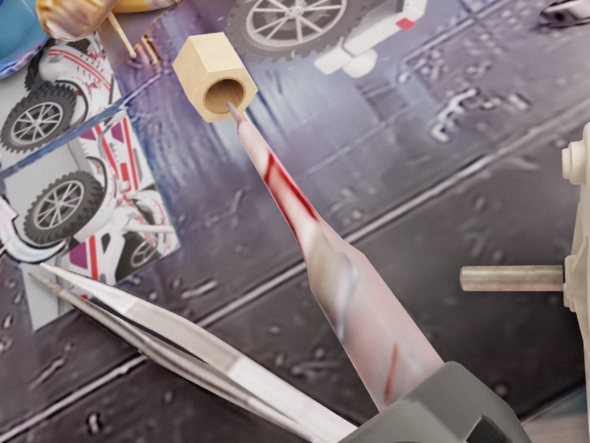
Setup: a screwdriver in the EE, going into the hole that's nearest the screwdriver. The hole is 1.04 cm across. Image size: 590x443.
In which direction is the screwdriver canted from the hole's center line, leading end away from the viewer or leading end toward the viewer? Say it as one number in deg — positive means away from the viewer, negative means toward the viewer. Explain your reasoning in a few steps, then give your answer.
If it were straight, the screwdriver would be seen about 42° from end-on
It's seen about 45° from end-on
Its tail end leans 45 - 42 = 3° away from the viewer, so its leading end points toward the viewer
=> -3
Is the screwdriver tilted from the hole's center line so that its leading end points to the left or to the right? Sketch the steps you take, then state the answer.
Leading end at [228, 103]
50 mm back along its center line: [319, 244]
If it were straight, that would be at [303, 245]
The difference has a component of 14.7 px to the right
At about 4.69 px/mm, that's 14.7 / 4.69 = 3.1 mm
Its tail end leans asin(3.1 / 50) = 4° that way, so its leading end points to the left
=> left
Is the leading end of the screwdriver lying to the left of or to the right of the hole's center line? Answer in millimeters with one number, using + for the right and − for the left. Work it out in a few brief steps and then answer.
Leading end at [228, 103], hole at [224, 95]
Gap along the axis ≈ 3.0 mm
Pushed straight in, it lands at [224, 95]
Its miss has a component of 0.4 px to the left
Scale that way ≈ 3.86 px/mm
Offset = 0.4 / 3.86 = 0.1 mm
=> -0.1
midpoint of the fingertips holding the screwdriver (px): [443, 413]
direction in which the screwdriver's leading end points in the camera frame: [-0.45, -0.71, 0.55]
